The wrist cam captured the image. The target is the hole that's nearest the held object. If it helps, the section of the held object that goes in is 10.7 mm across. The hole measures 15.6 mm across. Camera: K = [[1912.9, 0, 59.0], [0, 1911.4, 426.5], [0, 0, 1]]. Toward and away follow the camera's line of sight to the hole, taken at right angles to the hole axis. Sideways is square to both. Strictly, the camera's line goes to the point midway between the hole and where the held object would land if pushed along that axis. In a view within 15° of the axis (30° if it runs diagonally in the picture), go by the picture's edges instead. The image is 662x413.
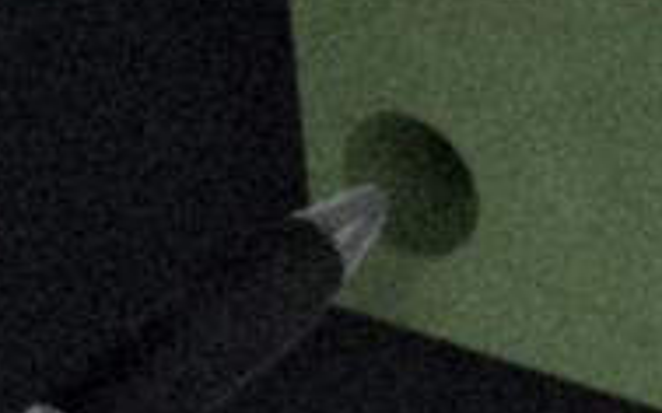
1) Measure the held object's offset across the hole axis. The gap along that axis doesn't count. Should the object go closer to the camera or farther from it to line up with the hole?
Farther

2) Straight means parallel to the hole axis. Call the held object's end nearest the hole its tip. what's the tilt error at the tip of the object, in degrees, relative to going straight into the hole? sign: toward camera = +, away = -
+9°

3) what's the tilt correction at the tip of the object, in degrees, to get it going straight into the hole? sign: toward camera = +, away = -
-9°

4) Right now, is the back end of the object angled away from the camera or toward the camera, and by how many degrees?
Away from the camera, 9 degrees

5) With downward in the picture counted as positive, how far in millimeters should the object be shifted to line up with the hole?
+0.9 mm
